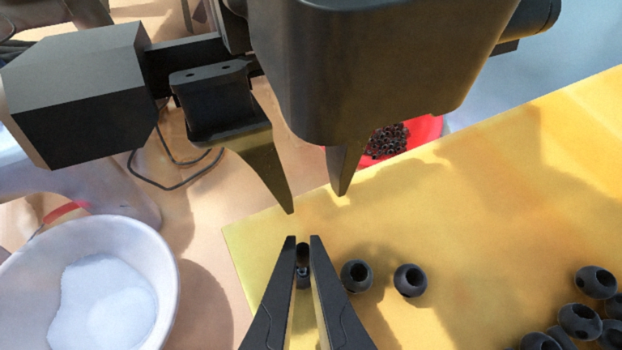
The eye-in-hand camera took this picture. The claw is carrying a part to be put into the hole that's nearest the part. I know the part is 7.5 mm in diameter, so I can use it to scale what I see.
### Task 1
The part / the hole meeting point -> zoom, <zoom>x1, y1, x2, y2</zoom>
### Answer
<zoom>260, 210, 360, 310</zoom>
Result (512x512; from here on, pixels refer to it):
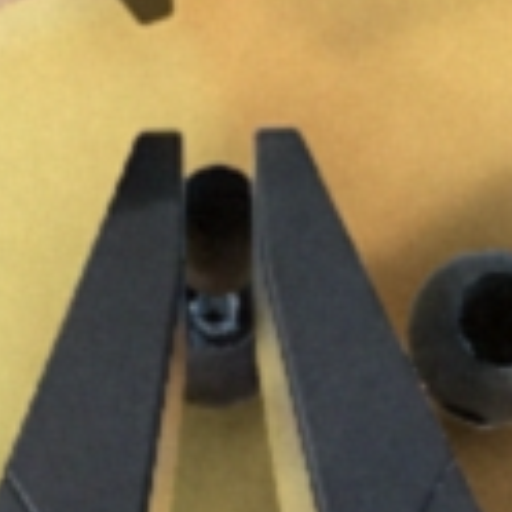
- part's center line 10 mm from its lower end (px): (218, 212)
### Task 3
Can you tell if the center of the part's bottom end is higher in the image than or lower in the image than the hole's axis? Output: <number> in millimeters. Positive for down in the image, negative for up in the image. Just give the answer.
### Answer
-1.8
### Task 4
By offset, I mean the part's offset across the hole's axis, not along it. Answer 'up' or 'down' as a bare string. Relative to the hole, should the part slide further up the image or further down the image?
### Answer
down
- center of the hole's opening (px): (215, 301)
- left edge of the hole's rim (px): (170, 301)
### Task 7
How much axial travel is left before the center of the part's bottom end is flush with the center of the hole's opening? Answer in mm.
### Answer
Hard to tell when looking along the axis: roughly 4 to 22 mm. A look from the side would settle it.
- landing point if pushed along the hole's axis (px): (216, 283)
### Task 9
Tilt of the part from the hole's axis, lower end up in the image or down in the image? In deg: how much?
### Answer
11.9° down
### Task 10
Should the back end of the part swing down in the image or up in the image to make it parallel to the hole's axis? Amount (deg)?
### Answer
11.9° down
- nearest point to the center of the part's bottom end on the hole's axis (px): (217, 282)
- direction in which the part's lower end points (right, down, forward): [-0.02, 0.67, 0.74]
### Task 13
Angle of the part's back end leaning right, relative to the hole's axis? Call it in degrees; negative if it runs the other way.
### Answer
-0.9
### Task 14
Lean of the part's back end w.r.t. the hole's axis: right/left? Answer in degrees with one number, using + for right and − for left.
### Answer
-0.9
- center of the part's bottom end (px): (217, 263)
